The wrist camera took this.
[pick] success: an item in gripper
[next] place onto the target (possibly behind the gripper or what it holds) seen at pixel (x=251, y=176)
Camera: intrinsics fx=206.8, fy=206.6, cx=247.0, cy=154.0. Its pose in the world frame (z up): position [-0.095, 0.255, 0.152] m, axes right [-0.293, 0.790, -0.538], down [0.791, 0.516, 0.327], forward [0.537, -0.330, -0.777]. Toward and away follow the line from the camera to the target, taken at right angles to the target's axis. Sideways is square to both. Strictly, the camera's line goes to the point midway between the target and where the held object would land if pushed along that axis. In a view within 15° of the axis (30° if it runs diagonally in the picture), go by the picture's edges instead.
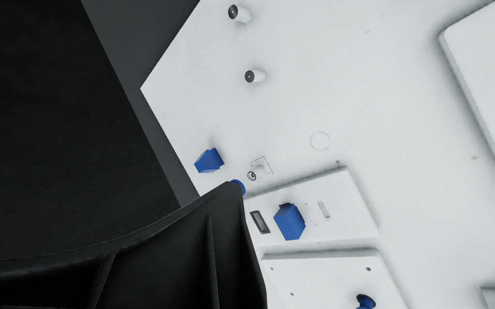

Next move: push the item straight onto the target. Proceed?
Yes. It's lined up and straight, so guide it straight on.

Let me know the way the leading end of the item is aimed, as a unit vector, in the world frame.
[0.01, -0.02, -1.00]

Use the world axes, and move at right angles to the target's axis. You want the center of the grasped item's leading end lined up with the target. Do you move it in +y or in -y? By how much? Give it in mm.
0 mm

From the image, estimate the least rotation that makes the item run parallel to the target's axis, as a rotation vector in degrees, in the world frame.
[1, 1, 0]

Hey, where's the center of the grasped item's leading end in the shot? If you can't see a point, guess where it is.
(237,187)

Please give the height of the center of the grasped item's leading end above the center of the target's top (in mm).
20

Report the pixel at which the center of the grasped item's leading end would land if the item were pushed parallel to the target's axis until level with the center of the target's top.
(251,176)

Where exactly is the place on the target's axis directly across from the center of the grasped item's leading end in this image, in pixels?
(237,187)
